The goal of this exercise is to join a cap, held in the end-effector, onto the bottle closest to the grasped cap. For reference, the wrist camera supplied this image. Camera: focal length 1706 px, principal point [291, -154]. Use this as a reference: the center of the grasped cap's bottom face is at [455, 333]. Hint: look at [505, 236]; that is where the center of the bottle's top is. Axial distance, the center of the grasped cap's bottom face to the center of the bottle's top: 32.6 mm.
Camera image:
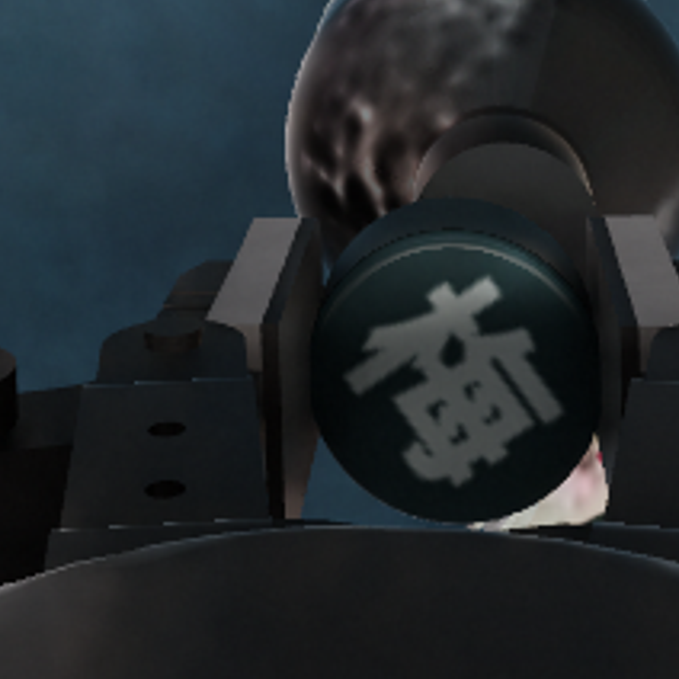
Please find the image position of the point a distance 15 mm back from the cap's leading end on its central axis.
[454, 381]

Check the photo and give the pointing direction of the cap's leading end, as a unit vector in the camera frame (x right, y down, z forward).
[0.10, -0.03, 0.99]

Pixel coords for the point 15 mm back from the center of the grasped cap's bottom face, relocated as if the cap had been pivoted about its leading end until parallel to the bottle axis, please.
[455, 383]

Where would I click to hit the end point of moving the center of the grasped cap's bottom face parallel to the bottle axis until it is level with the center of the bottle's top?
[454, 248]

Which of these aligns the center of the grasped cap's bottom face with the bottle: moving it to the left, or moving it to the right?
right

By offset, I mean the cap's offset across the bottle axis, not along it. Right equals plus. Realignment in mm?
7 mm

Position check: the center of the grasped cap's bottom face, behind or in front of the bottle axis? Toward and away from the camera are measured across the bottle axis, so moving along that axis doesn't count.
behind
